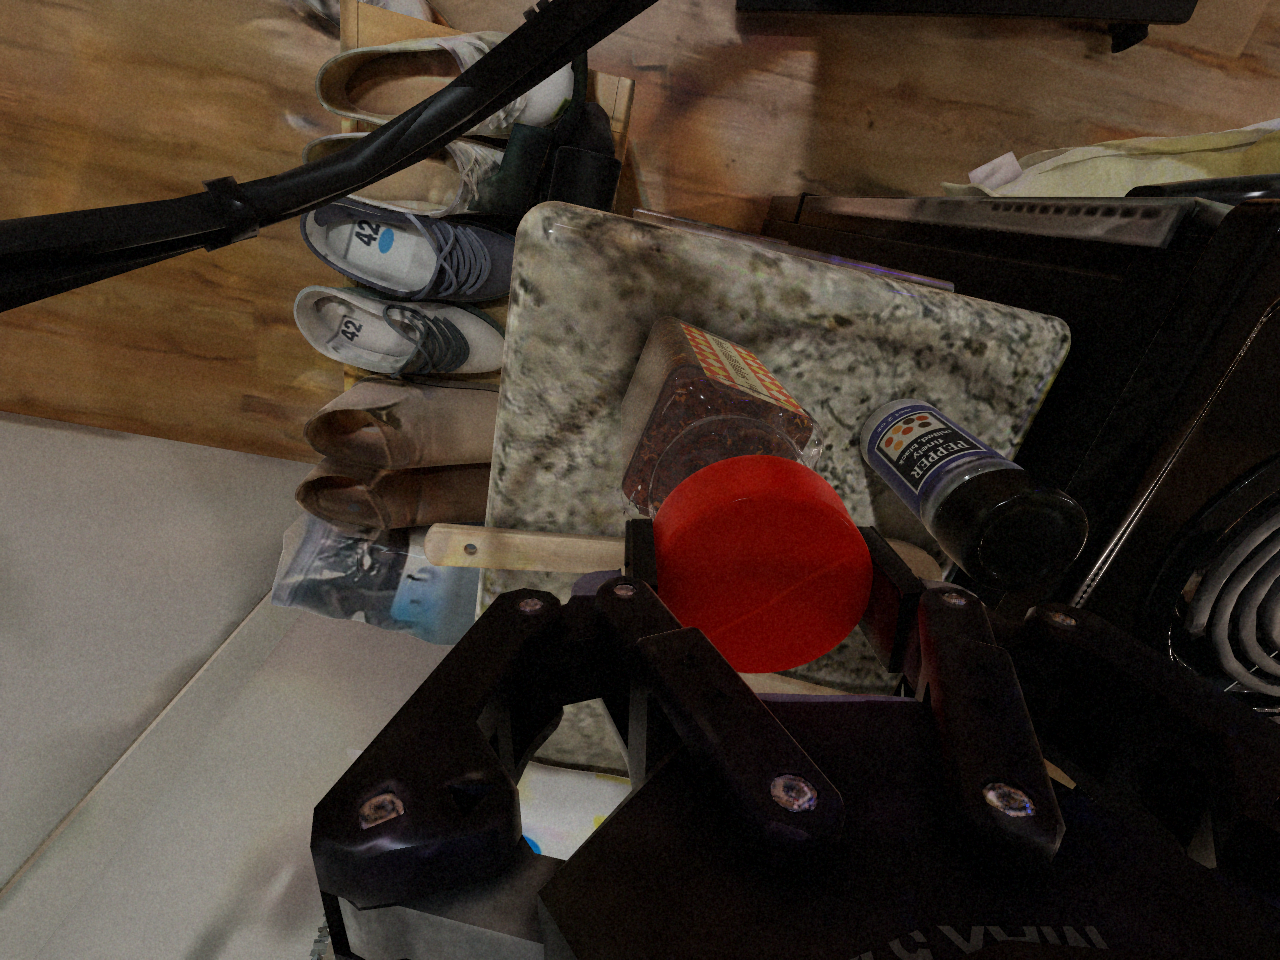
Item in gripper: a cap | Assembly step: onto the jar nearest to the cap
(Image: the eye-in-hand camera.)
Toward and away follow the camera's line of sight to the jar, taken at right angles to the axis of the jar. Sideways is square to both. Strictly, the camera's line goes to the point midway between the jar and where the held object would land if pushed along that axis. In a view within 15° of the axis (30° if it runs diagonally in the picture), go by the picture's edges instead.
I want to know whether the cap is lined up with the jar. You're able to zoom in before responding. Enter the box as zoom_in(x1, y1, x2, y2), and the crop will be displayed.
zoom_in(610, 400, 910, 700)
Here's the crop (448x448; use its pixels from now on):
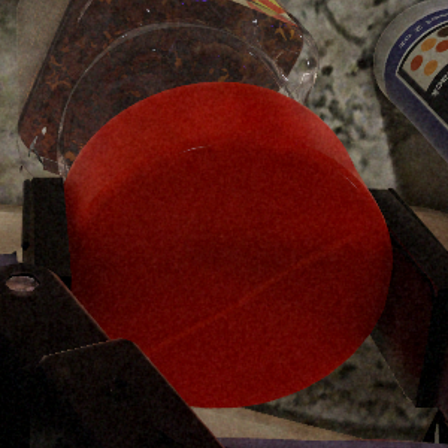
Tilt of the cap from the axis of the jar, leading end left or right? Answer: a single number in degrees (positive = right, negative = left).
2
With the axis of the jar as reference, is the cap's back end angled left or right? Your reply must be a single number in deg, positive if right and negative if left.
-2
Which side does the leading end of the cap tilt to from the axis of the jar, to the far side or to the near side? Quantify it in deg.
far side, 1 degree
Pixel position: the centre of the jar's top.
(194, 185)
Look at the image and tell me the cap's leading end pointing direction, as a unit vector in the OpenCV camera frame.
[0.01, -0.43, 0.90]
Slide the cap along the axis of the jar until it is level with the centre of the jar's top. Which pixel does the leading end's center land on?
(198, 194)
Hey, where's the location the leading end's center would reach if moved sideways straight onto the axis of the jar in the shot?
(202, 207)
